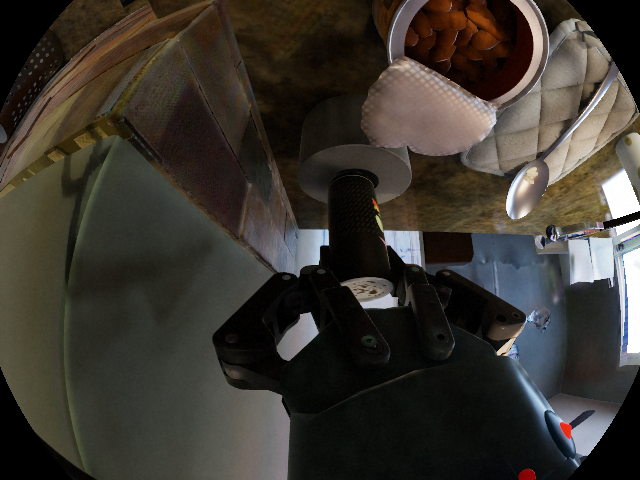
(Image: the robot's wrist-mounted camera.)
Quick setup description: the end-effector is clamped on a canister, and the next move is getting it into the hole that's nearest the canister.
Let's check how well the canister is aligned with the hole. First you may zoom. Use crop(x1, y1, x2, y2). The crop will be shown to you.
crop(270, 120, 490, 340)
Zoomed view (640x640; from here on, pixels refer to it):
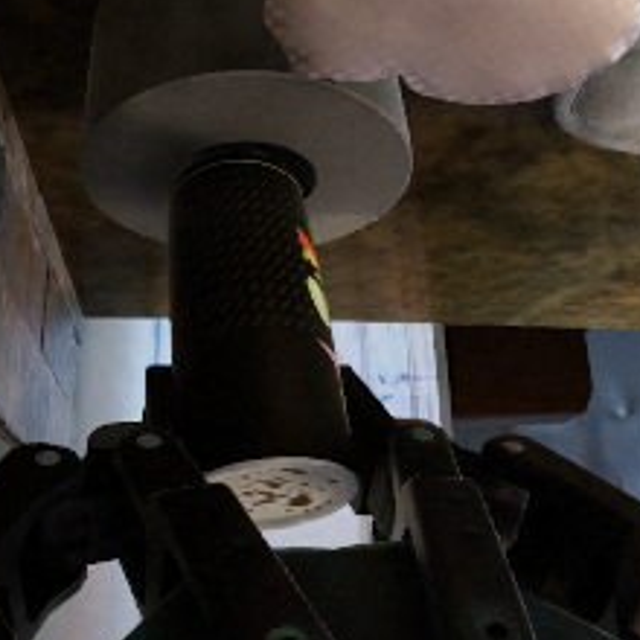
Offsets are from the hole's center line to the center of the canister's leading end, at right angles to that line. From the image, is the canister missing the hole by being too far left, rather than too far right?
Yes
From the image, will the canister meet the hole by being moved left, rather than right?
No
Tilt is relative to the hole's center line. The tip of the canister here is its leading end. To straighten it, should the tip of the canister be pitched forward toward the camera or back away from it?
The tip should be pitched forward toward the camera.
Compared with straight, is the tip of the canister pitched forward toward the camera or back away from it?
The tip is pitched back away from the camera.
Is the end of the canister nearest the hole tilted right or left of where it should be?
left
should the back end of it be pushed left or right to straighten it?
left
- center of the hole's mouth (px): (246, 181)
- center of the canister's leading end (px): (234, 201)
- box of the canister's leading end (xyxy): [165, 148, 301, 247]
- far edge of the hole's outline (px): (246, 216)
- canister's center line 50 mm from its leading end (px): (253, 343)
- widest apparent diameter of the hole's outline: 142 px
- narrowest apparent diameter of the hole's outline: 74 px
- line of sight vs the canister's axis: 44 deg
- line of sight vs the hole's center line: 58 deg
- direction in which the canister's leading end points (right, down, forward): [-0.02, -0.82, 0.57]
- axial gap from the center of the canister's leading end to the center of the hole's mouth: 7 mm
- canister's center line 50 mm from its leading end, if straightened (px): (235, 367)
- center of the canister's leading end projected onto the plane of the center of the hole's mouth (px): (233, 182)
